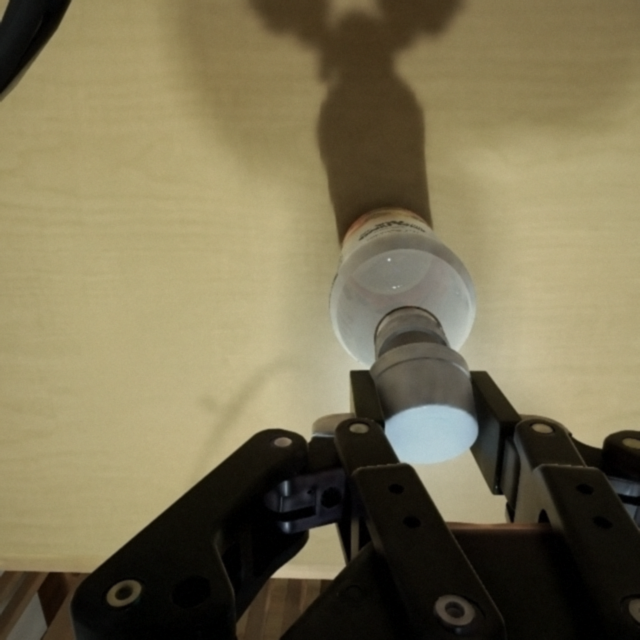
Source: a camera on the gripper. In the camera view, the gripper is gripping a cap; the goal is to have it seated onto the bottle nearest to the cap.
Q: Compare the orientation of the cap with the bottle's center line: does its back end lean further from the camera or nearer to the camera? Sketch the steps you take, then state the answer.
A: Leading end at [417, 377]
20 mm back along its center line: [426, 428]
If it were straight, that would be at [424, 407]
The difference has a component of 24.3 px further from the camera
At about 3.05 px/mm, that's 24.3 / 3.05 = 8.0 mm
Its back end leans asin(8.0 / 20) = 24° that way, so its leading end points nearer to the camera
=> Further
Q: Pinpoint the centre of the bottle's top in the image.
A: [413, 359]
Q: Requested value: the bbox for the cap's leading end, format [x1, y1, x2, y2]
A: [367, 341, 468, 409]
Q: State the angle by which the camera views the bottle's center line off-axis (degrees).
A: 23 degrees
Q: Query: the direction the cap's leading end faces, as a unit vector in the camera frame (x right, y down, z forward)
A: [0.01, -0.66, 0.75]
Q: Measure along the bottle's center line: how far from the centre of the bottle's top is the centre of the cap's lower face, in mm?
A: 12.9 mm
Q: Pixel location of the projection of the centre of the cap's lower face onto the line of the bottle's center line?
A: [417, 375]
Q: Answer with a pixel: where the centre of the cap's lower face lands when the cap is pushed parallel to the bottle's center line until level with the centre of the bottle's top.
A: [413, 362]
